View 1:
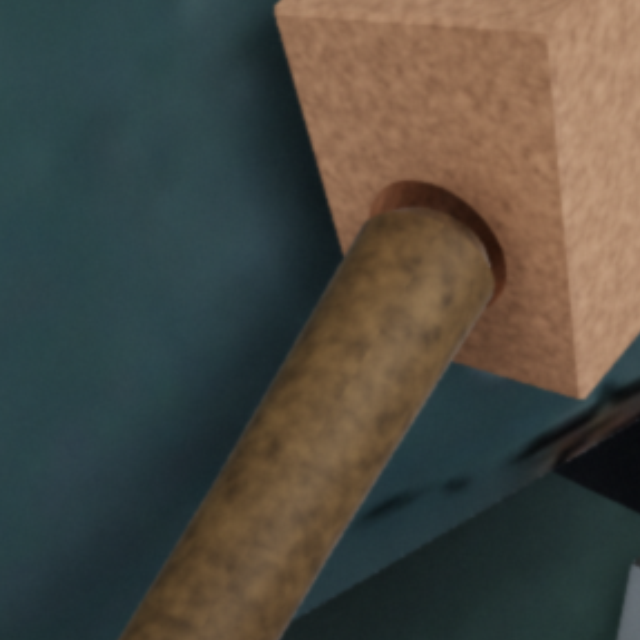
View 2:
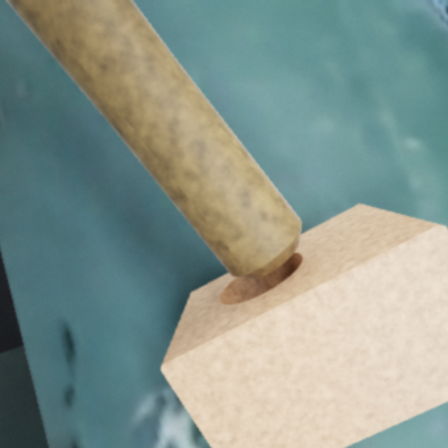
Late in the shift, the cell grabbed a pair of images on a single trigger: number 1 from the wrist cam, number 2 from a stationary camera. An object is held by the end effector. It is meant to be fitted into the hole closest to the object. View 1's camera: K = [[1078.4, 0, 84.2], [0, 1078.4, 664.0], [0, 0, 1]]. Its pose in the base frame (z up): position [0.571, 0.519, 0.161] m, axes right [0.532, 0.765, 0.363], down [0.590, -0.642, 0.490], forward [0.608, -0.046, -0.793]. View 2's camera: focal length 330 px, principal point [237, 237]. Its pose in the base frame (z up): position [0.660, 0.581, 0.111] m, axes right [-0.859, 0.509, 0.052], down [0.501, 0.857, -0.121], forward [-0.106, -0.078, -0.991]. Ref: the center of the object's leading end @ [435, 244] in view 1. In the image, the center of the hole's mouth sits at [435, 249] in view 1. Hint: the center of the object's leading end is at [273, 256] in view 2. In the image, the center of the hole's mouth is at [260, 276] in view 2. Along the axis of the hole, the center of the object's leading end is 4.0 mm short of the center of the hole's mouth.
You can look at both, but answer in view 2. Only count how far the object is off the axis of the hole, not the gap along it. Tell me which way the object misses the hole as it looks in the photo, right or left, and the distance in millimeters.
Right, 4.8 millimeters
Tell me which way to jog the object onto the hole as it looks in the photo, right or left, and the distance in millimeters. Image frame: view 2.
Left, 4.8 millimeters
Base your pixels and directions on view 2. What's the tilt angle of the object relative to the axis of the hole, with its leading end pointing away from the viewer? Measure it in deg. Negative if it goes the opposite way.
+5
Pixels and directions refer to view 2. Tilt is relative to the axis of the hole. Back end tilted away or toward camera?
toward
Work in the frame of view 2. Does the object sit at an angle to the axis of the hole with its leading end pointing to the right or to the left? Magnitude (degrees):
10° right
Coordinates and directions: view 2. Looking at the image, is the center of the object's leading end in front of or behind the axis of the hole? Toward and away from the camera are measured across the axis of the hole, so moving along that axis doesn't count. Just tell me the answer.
In front
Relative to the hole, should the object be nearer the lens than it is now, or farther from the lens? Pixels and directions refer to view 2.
Farther
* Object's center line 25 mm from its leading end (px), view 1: [340, 404]
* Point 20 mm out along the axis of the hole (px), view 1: [344, 351]
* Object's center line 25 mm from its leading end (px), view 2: [199, 164]
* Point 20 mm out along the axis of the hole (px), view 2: [218, 201]
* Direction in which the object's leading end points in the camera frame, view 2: [0.62, 0.75, 0.24]
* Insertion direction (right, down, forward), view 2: [0.48, 0.86, 0.16]
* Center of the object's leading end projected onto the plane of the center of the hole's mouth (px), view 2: [281, 271]
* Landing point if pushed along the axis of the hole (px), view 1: [454, 223]
